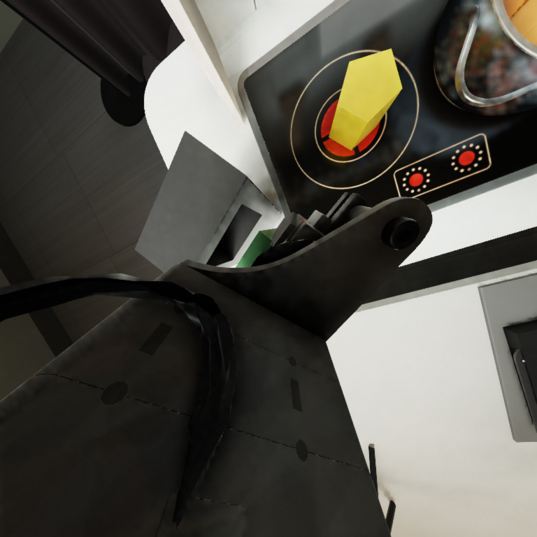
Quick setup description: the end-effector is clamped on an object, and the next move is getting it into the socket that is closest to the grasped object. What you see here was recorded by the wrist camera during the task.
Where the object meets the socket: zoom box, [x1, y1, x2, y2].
[160, 160, 320, 320]
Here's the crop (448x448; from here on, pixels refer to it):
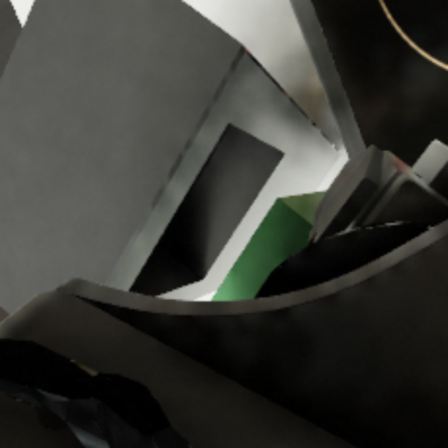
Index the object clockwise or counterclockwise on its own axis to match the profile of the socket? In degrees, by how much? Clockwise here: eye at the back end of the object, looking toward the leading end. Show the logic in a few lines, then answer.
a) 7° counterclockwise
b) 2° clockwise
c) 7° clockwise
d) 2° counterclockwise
Across its leading end, its midline runs from [221, 319] to [307, 192]
Matched to the socket, that would run from [217, 321] to [309, 192]
So it's rolled about 7° counterclockwise
So: c
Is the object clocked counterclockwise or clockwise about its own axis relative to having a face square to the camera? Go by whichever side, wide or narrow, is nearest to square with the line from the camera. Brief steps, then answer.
Across its leading end, its midline runs from [221, 319] to [307, 192]
Square to the camera, that would run from [210, 324] to [312, 196]
So it's rolled about 22° counterclockwise
So: Counterclockwise
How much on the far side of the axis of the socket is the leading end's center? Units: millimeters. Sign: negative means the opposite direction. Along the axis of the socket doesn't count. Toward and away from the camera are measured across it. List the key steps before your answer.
Leading end at [261, 260], socket at [212, 220]
Gap along the axis ≈ 13.2 mm
Pushed straight in, it lands at [215, 225]
Its miss has a component of 5.1 px to the far side
Scale that way ≈ 1.36 px/mm
Offset = 5.1 / 1.36 = 3.7 mm
So: +3.7
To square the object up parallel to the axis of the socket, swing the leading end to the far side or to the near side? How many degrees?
1° to the near side
